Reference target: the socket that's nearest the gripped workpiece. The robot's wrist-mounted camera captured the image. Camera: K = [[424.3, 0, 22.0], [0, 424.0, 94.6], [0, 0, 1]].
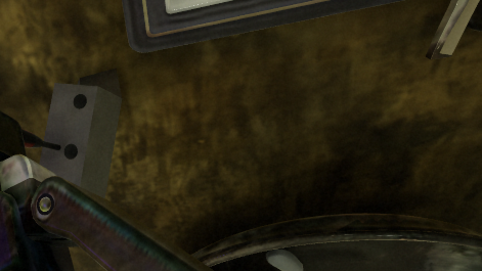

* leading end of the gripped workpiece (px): [58, 147]
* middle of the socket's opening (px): [70, 151]
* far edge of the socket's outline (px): [64, 150]
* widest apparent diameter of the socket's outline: 16 px
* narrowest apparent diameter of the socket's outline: 14 px
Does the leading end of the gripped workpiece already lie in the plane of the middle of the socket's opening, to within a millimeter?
yes
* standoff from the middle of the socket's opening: 0.0 mm
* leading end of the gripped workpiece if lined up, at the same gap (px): [70, 151]
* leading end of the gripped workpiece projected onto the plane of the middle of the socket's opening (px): [58, 147]
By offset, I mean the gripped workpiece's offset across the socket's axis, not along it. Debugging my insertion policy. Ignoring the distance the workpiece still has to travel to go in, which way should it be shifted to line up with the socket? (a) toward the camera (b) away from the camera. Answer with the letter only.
a
